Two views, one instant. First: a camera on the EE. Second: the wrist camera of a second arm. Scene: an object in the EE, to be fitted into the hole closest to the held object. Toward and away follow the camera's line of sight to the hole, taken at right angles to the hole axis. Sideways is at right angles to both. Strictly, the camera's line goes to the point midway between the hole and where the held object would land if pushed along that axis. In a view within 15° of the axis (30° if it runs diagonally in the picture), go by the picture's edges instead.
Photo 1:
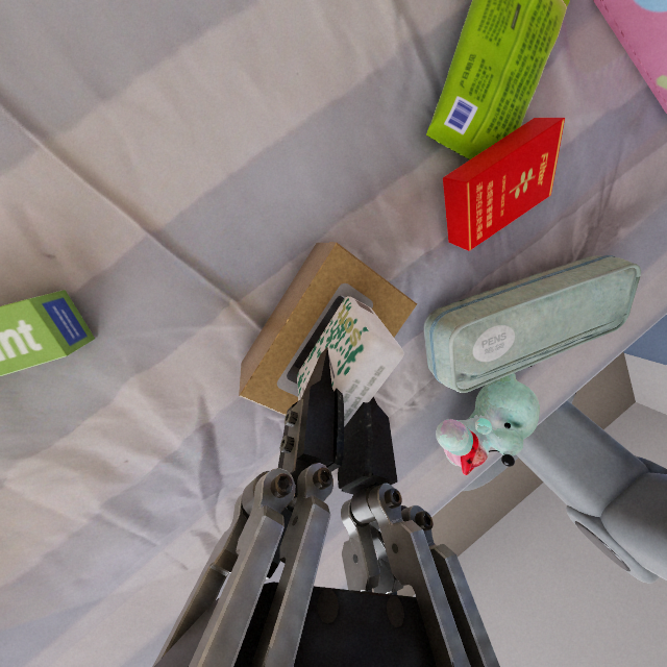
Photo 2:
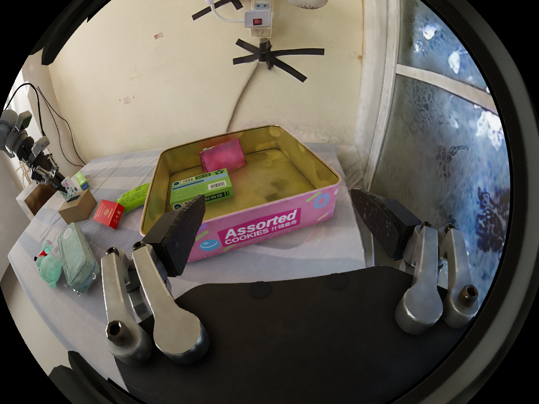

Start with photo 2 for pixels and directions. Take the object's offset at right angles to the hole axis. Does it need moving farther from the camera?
Yes.
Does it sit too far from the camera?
No.
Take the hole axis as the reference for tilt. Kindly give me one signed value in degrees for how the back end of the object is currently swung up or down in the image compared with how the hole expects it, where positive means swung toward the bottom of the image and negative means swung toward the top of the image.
+6°
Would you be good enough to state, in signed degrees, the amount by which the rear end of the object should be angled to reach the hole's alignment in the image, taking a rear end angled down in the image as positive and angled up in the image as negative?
-6°
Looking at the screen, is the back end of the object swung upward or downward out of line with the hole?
downward
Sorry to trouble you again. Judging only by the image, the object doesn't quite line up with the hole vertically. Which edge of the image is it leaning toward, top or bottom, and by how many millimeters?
Top, 2.9 mm
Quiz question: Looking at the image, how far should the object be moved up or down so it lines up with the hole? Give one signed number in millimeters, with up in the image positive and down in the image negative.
-2.9 mm
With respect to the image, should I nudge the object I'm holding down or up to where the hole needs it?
down
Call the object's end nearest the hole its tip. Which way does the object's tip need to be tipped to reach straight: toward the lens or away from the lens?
Away from the lens, by 9°.
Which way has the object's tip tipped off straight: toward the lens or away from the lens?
Toward the lens, by 9°.
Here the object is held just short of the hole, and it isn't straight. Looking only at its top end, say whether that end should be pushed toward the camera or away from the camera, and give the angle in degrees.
Toward the camera, 9°
